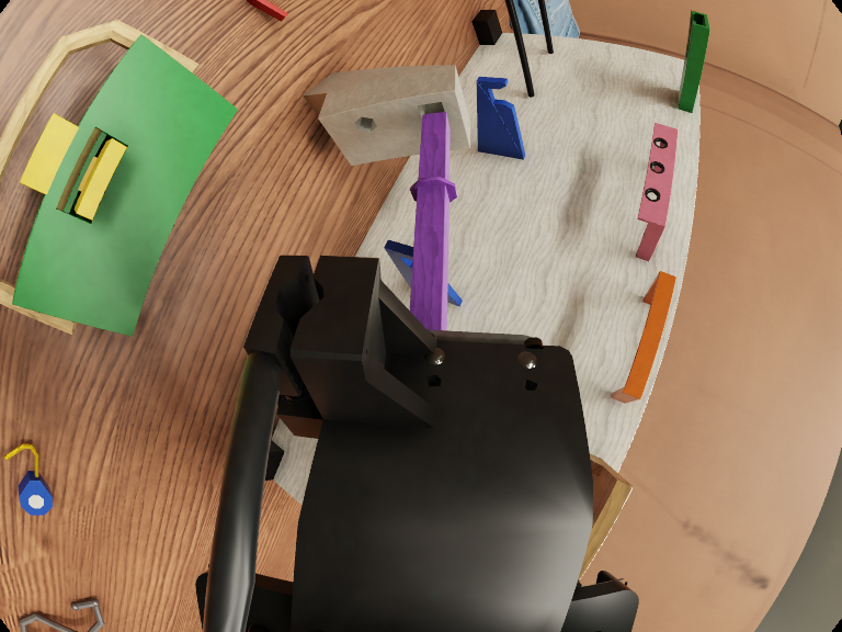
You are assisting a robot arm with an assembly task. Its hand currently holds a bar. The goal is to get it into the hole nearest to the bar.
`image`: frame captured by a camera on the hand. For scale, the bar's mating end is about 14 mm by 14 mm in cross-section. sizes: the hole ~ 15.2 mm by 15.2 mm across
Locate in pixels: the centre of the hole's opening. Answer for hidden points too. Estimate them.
(432, 112)

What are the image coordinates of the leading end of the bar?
(436, 121)

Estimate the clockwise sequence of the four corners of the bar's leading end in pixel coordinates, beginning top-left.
(422, 114), (446, 111), (450, 128), (427, 130)

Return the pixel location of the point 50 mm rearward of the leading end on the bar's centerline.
(434, 184)

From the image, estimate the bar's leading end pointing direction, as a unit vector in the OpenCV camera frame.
[0.05, -0.96, 0.29]

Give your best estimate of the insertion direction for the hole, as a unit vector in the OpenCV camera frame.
[0.07, -0.96, 0.28]

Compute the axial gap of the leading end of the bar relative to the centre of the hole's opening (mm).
8 mm

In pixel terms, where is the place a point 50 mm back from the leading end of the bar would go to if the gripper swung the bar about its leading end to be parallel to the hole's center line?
(432, 185)

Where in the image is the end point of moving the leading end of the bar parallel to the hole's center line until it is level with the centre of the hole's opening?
(437, 112)

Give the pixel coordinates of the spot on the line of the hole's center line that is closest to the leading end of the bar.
(431, 121)

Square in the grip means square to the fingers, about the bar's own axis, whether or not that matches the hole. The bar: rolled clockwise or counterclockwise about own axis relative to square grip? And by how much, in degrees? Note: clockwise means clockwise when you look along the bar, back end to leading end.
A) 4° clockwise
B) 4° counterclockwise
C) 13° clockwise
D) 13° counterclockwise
D

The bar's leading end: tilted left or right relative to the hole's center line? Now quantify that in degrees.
left, 1°

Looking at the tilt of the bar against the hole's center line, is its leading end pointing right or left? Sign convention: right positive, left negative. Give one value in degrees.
-1

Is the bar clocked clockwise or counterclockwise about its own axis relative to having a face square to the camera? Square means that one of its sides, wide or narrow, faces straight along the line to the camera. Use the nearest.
counterclockwise

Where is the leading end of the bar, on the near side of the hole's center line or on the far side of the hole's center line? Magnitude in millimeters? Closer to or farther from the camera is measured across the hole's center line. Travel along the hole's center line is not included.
0 mm

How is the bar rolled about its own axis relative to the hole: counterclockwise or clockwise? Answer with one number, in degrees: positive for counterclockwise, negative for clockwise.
-3

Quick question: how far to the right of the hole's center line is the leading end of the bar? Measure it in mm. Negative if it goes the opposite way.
3

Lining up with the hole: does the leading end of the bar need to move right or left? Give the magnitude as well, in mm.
left, 3 mm
